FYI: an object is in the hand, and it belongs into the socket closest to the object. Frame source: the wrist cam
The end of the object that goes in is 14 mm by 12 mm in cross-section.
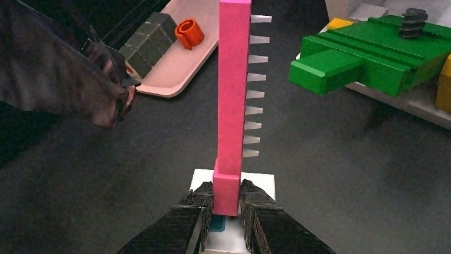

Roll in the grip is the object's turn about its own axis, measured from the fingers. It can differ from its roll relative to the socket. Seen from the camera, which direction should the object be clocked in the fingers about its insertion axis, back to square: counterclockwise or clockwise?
counterclockwise

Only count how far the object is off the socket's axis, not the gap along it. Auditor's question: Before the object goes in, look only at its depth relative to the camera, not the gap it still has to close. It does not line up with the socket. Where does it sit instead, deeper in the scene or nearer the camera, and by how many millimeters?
Nearer the camera, 4 mm

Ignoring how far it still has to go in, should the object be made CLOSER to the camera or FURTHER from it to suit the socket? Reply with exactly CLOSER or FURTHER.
FURTHER

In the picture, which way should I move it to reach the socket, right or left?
left
